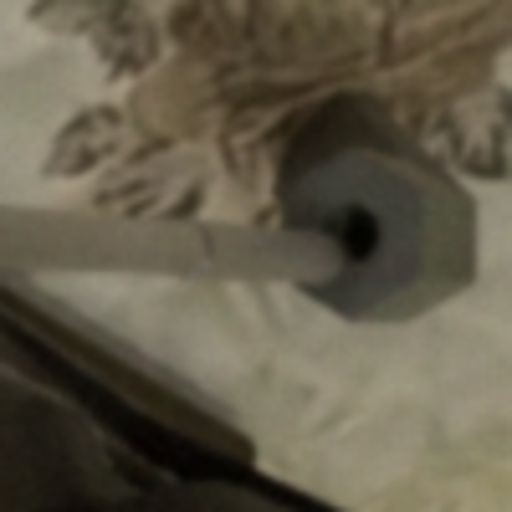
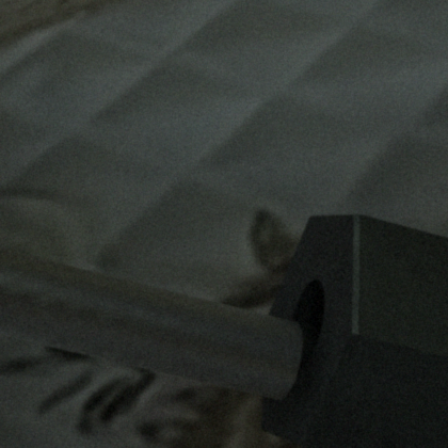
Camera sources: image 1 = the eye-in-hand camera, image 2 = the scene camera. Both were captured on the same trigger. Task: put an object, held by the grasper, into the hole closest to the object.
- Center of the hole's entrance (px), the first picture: x=349, y=233
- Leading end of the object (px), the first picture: x=318, y=258
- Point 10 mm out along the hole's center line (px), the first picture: x=327, y=230
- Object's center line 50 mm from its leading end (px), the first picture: x=183, y=248
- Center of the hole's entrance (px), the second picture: x=306, y=324
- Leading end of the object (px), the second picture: x=287, y=360
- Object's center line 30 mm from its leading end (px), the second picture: x=11, y=294
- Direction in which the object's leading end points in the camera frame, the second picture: [0.92, 0.28, 0.28]
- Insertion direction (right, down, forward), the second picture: [0.92, 0.27, 0.27]
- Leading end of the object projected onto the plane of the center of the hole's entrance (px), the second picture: x=309, y=366
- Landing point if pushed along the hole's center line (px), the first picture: x=324, y=258
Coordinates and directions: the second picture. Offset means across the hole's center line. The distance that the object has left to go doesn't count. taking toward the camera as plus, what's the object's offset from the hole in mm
+4.2 mm
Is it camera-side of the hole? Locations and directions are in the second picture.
Yes.
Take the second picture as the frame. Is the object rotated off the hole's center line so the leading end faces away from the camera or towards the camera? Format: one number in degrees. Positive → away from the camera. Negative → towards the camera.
0
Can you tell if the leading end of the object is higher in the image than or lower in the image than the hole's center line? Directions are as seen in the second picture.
Lower
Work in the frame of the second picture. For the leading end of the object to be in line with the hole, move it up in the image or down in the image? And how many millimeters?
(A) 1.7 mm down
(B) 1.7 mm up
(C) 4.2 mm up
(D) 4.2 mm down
C
